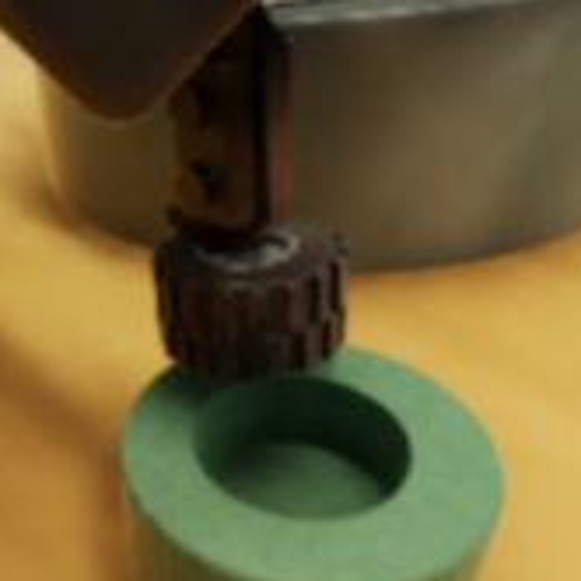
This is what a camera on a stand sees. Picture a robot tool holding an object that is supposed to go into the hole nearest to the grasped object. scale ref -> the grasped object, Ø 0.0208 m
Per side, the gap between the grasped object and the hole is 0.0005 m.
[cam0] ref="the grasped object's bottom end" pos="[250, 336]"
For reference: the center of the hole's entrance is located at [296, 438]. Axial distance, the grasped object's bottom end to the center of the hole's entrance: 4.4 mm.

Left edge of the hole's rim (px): [191, 429]
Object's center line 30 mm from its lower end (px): [236, 71]
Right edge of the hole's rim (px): [411, 449]
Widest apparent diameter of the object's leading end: 184 px
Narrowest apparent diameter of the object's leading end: 92 px
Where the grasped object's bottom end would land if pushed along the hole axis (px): [249, 365]
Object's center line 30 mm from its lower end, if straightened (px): [257, 75]

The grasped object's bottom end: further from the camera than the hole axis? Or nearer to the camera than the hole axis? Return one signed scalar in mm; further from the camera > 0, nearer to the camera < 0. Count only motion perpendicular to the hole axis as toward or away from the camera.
12.1

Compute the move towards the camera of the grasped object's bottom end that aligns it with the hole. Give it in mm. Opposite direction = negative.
12.1

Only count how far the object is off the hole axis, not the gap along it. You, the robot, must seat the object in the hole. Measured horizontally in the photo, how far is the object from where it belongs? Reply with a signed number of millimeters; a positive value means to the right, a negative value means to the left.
-5.5 mm

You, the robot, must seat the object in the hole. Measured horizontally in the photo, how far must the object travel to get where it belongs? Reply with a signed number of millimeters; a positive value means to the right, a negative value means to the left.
+5.5 mm

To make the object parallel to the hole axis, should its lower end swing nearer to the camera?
No

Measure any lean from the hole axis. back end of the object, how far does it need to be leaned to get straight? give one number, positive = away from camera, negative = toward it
-4°

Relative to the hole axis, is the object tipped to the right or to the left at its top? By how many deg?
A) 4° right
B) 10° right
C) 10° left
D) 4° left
D

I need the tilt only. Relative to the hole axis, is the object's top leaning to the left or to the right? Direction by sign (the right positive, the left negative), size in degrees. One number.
-4
